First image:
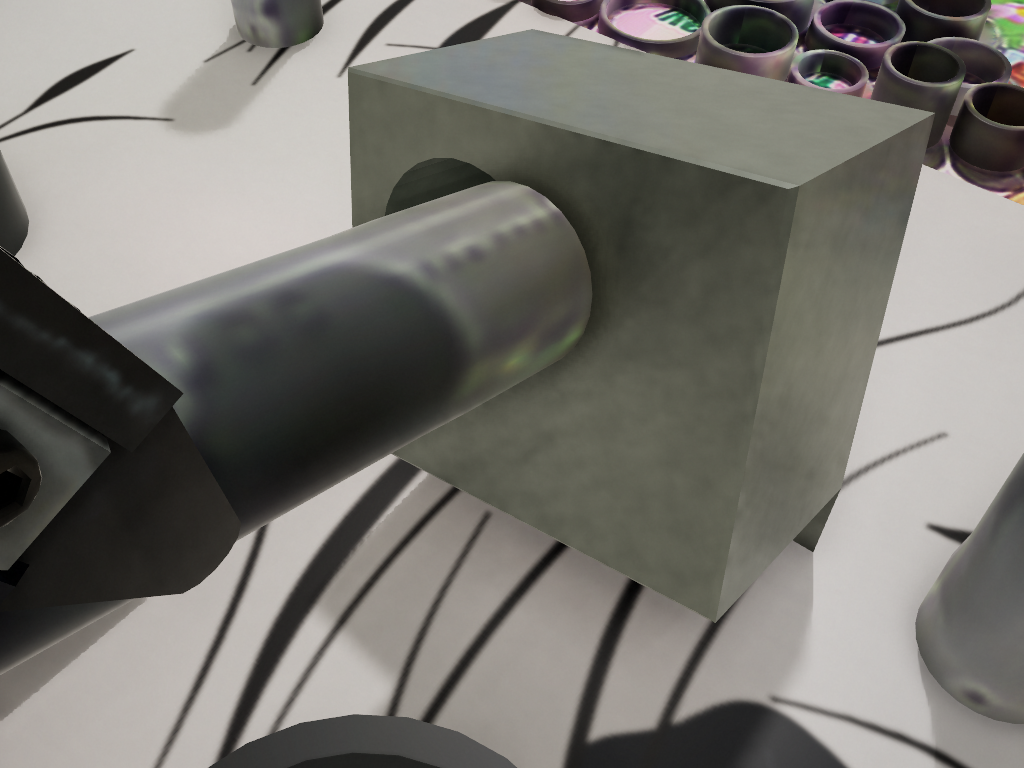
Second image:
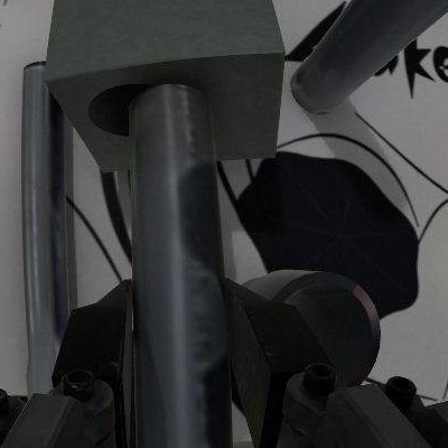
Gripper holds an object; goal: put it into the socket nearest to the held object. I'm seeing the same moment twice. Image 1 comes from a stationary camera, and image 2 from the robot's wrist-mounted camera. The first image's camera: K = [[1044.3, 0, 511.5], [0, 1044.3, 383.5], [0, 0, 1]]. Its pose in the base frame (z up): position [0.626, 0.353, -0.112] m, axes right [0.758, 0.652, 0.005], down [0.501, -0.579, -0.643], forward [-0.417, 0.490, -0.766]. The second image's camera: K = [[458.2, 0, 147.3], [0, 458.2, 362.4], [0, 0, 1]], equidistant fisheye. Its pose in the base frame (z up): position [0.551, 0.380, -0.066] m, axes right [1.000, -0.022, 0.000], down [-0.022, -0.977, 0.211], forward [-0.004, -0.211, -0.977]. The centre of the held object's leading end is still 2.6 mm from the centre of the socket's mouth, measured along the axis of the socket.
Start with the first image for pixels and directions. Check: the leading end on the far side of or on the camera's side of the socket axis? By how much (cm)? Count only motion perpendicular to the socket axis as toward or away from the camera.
1.2 cm to the camera's side
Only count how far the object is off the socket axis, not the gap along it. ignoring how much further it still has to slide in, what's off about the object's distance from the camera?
it's too close
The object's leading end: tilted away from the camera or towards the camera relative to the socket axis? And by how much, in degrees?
1° away
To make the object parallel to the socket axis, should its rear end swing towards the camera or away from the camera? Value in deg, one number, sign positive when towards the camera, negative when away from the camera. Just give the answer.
-1
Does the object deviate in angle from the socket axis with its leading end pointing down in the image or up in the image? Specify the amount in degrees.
1° down
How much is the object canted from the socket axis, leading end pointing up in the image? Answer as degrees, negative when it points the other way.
-1
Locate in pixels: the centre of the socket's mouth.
(459, 263)
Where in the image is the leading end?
(513, 275)
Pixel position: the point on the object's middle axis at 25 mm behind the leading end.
(386, 332)
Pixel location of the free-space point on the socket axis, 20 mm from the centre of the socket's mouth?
(360, 305)
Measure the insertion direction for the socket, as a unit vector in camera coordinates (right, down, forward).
[0.62, -0.36, 0.69]
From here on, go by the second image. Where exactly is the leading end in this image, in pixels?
(169, 109)
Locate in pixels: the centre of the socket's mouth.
(134, 112)
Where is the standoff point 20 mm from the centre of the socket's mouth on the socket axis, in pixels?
(135, 161)
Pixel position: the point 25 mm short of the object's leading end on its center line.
(173, 173)
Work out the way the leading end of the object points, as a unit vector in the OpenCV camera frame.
[-0.03, -0.99, 0.11]
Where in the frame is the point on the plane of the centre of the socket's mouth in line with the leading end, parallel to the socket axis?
(169, 102)
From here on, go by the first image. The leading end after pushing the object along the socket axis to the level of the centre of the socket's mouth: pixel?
(525, 270)
